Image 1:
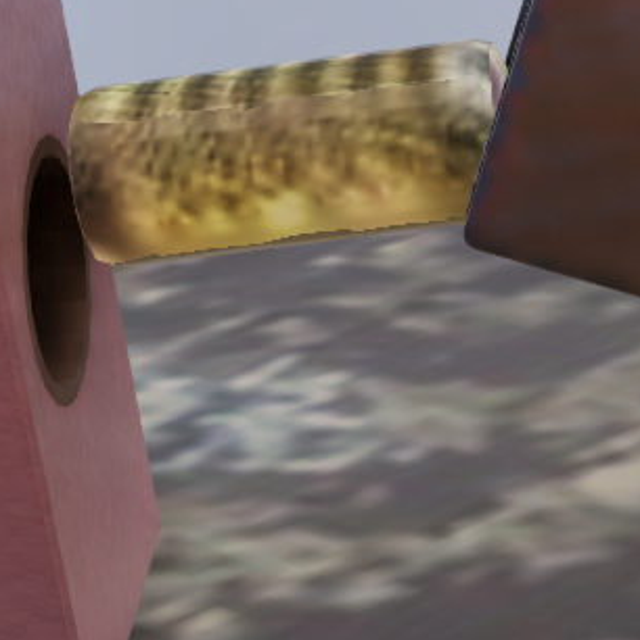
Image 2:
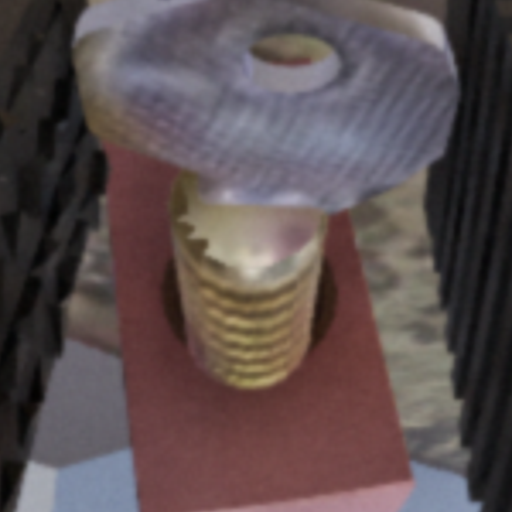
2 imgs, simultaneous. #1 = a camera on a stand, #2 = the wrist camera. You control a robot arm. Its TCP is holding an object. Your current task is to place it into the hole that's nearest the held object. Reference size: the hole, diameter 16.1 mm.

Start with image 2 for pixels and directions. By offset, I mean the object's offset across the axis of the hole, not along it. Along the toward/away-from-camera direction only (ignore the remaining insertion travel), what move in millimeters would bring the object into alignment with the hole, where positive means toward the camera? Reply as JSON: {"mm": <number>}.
{"mm": -6.4}

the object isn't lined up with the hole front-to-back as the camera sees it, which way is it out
forward, toward the camera

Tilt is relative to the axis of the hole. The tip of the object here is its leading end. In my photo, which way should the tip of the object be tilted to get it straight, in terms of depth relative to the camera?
Toward the camera

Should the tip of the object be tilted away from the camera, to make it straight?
No

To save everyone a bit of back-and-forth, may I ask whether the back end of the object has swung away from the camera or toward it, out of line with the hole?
Toward
